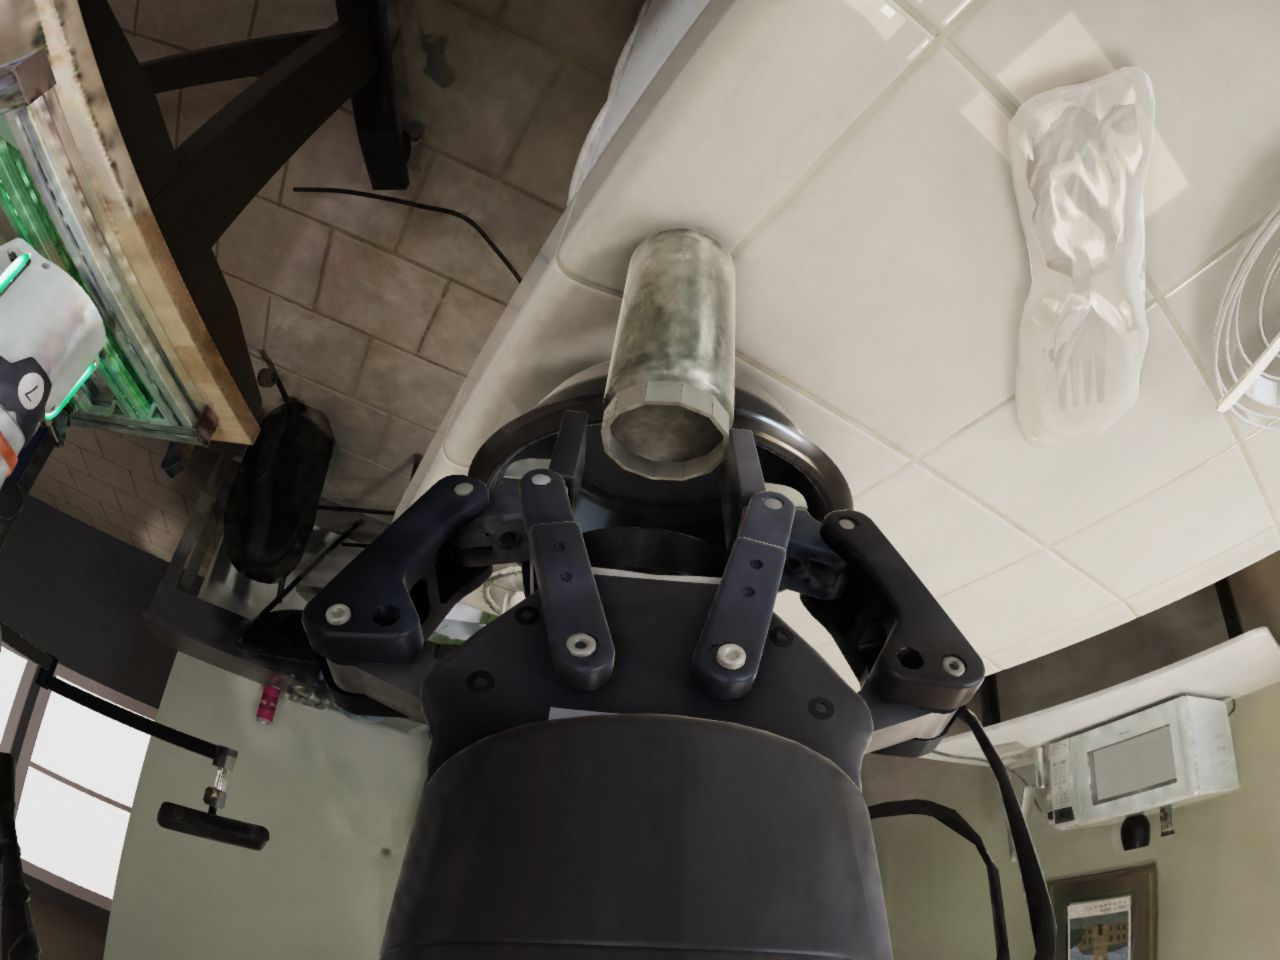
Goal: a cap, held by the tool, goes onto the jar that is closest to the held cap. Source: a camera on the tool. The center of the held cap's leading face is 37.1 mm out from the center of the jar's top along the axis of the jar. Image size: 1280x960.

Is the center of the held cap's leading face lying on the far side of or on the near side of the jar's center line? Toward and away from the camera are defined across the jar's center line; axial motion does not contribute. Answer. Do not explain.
Far side
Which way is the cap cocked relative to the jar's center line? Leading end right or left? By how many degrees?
Right, 0.1°
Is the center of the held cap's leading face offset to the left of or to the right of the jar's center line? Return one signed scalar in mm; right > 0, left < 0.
-1.6
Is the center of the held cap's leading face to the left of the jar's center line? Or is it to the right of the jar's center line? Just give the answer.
Left
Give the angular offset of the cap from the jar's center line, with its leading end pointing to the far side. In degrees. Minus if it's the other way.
-8.8
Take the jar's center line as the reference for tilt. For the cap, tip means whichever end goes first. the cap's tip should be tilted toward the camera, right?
no
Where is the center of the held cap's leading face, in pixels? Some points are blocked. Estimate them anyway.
[647, 558]
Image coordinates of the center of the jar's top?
[664, 443]
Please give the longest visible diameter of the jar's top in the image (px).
128 px
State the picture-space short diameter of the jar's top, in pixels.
79 px
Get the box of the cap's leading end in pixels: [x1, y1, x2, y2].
[566, 526, 729, 583]
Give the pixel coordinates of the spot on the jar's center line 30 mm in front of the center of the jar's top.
[656, 530]
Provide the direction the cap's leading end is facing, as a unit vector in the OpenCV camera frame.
[0.10, -0.89, 0.43]
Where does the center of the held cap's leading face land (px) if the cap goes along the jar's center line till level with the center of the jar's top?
[659, 449]
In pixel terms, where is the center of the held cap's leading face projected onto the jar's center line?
[654, 553]
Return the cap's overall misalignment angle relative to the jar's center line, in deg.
8.8°
